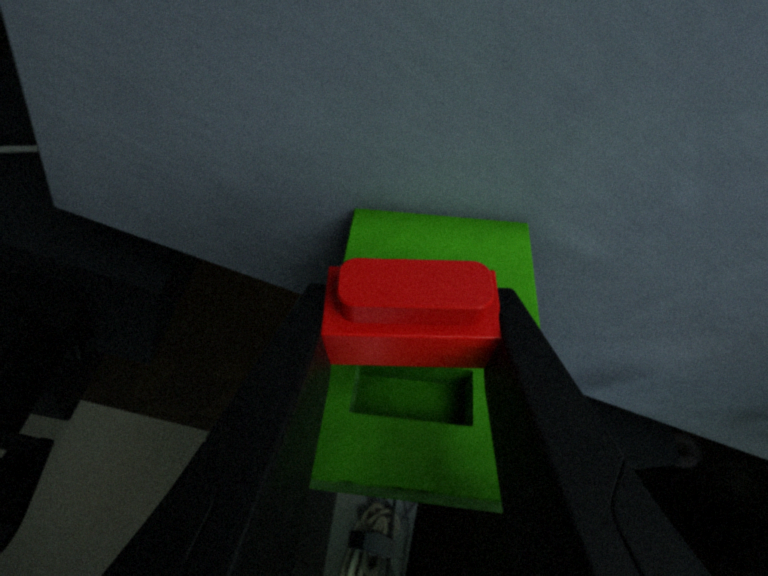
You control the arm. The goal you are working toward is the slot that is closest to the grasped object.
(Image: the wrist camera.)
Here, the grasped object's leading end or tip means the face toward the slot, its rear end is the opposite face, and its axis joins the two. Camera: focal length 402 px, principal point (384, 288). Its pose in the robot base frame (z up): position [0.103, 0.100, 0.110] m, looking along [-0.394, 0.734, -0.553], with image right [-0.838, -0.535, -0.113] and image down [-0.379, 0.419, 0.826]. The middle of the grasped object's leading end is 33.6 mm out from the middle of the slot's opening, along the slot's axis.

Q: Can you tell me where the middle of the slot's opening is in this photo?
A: (412, 390)
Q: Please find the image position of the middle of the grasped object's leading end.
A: (406, 334)
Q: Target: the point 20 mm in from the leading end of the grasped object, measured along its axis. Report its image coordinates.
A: (412, 287)
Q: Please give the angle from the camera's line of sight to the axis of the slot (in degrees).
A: 20°
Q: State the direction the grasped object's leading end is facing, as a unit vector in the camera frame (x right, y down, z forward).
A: [0.00, 0.51, 0.86]
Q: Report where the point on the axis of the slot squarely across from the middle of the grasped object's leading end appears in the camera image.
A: (422, 337)
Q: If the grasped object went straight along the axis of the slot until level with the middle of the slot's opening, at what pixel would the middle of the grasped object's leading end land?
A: (400, 388)
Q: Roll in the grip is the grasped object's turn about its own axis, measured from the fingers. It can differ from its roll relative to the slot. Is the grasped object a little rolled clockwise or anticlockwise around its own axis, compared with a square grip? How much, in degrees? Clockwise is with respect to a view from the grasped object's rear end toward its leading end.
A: Anticlockwise, 1°
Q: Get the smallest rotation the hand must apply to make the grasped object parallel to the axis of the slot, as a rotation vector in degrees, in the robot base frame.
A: [3, 2, 0]
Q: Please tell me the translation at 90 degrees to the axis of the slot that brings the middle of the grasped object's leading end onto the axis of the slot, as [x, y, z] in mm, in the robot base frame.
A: [-3.0, -1.9, 0.2]
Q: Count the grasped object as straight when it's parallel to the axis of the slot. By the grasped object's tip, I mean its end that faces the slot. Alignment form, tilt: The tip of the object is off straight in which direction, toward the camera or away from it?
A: The tip is off straight by 3° away from the camera.
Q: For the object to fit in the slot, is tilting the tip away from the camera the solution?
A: No
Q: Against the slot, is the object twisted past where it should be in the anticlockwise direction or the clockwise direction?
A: anticlockwise
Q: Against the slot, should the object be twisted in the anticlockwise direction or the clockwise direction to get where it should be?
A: clockwise
